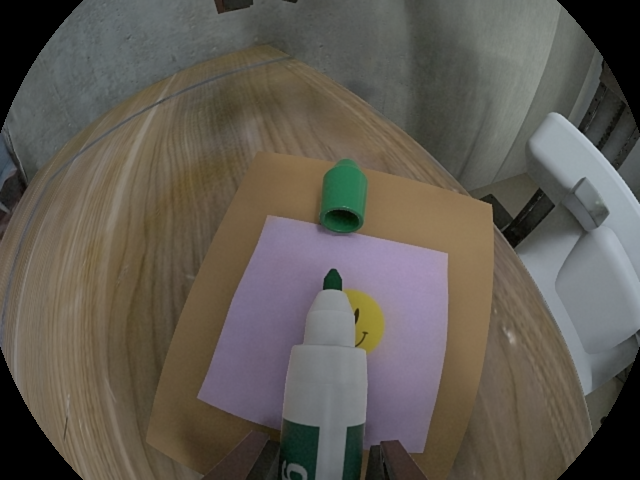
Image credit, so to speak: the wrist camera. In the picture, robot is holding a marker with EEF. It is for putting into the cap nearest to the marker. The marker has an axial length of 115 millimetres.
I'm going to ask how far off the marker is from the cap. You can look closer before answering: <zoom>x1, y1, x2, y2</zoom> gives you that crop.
<zoom>140, 130, 440, 430</zoom>
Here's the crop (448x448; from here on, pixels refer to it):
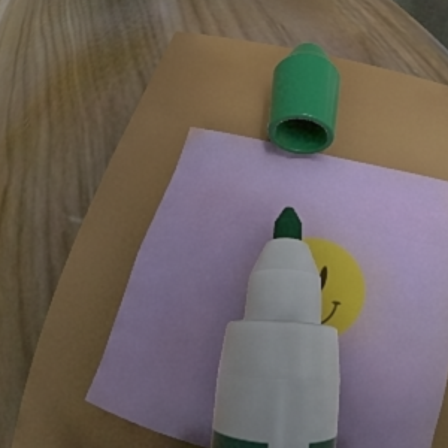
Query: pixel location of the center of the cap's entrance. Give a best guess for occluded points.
[300, 136]
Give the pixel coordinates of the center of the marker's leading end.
[289, 208]
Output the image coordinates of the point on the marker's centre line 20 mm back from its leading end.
[282, 321]
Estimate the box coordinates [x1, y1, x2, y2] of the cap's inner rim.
[274, 119, 327, 151]
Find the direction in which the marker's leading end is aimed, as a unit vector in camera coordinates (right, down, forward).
[0.07, -0.83, 0.56]
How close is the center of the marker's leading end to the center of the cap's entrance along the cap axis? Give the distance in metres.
0.0225 m
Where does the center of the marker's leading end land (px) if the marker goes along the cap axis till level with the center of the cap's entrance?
[300, 111]
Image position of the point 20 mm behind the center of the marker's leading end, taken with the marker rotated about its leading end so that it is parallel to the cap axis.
[273, 321]
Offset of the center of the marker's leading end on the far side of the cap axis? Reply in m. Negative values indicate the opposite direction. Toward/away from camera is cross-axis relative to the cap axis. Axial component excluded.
-0.0091
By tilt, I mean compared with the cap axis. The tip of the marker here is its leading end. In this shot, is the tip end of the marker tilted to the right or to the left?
It's tilted to the left.
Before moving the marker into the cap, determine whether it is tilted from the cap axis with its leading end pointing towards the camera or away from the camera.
Away
